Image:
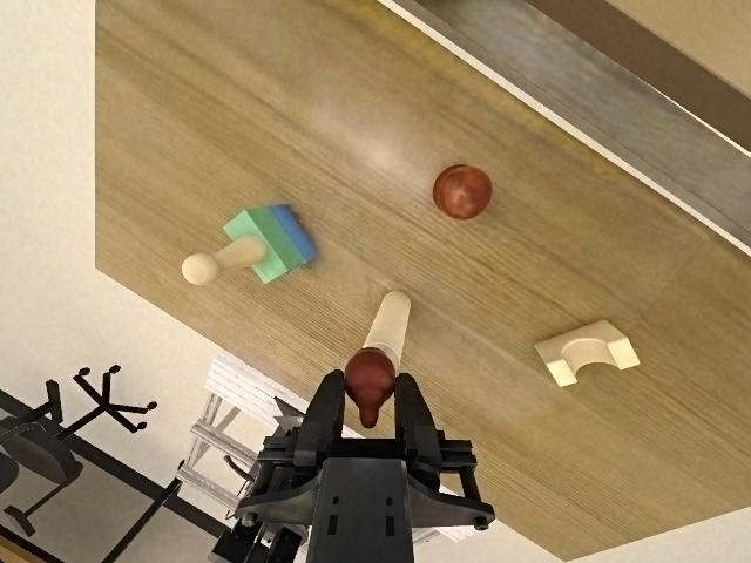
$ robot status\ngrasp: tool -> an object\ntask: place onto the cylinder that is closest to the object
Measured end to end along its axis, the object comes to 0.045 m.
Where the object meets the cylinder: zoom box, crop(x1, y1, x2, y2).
crop(310, 300, 470, 460)
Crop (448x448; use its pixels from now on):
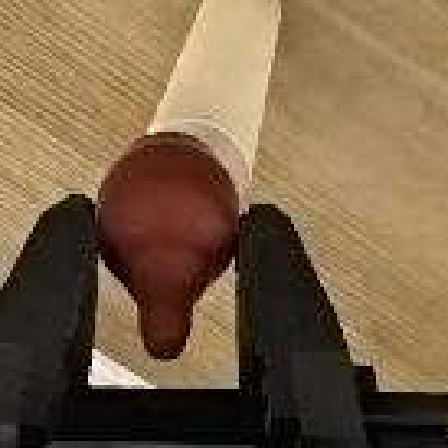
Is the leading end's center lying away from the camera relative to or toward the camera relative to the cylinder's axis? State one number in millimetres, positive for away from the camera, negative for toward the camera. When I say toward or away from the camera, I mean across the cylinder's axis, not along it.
-6.7
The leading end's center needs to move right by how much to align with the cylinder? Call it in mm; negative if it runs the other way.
+5.6
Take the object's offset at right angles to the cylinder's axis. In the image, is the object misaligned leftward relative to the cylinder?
Yes
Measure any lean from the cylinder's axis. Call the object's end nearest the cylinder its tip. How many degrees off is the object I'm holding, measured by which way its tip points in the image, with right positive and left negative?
-12°
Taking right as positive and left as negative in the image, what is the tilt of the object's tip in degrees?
-12°
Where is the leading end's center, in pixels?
(168, 173)
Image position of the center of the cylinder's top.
(194, 168)
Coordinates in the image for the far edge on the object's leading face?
(156, 214)
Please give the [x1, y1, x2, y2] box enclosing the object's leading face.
[114, 129, 222, 215]
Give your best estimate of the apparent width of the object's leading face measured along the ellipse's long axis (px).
108 px
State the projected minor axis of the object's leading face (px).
86 px
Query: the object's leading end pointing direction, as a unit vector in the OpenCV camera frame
[0.00, -0.39, 0.92]
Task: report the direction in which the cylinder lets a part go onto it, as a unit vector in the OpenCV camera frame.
[0.22, -0.38, 0.90]
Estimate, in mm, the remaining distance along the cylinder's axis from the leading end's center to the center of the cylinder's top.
12.4 mm
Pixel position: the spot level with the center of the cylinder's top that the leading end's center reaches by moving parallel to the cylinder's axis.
(180, 141)
